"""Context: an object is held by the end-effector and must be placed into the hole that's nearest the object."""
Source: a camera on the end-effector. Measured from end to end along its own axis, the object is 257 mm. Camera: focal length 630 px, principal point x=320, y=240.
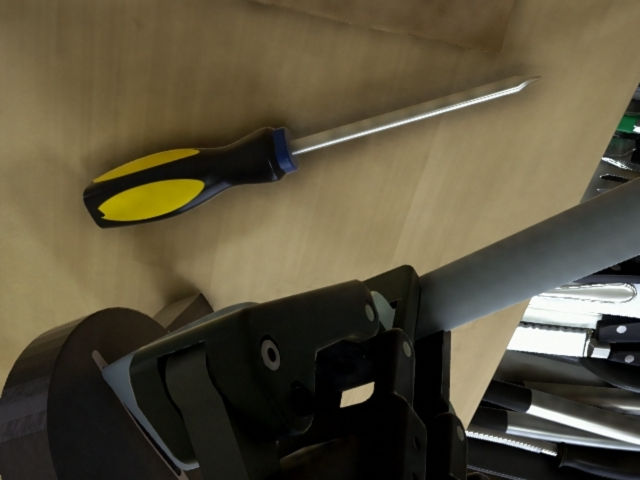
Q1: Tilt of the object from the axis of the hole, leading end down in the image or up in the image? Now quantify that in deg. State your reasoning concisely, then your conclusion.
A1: Leading end at x=141, y=423
50 mm back along its center line: x=247, y=379
If it were straight, that would be at x=253, y=391
The difference has a component of 13.5 px up in the image
At about 2.87 px/mm, that's 13.5 / 2.87 = 4.7 mm
Its back end leans asin(4.7 / 50) = 5° that way, so its leading end points down in the image
Answer: 5 deg down
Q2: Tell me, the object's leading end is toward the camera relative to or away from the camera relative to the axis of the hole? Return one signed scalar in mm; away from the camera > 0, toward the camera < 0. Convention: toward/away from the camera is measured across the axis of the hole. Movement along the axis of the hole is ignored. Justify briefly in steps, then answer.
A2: Leading end at x=141, y=423, hole at x=143, y=422
Gap along the axis ≈ 3.1 mm
Pushed straight in, it lands at x=134, y=425
Its miss has a component of 9.1 px toward the camera
Scale that way ≈ 1.71 px/mm
Offset = 9.1 / 1.71 = 5.3 mm
Answer: -5.3
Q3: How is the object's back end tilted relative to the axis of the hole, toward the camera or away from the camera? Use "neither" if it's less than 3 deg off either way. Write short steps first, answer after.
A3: If it were straight, the object would be seen about 51° from end-on
It's seen about 50° from end-on
Its back end leans 51 - 50 = 1° toward the camera, so its leading end points away from the camera
Answer: neither
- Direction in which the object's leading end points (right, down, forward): [-0.85, 0.41, 0.33]
